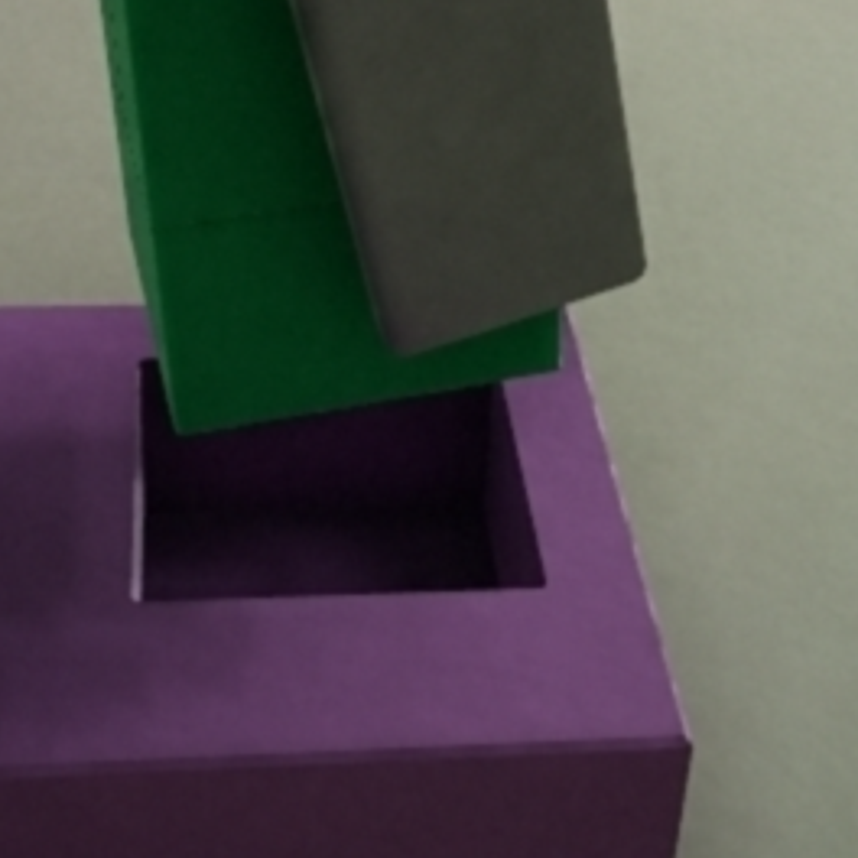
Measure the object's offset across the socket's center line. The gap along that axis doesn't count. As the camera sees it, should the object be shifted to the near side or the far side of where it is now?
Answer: the near side
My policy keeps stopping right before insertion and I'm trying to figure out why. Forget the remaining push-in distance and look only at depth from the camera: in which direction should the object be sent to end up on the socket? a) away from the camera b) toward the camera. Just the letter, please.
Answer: b
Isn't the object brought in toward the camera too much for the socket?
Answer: No
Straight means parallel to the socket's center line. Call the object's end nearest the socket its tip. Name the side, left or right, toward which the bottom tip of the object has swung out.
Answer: right
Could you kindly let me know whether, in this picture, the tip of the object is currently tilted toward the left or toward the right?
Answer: The tip is tilted toward the right.
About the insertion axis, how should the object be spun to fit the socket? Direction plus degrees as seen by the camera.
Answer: CW 7.8°
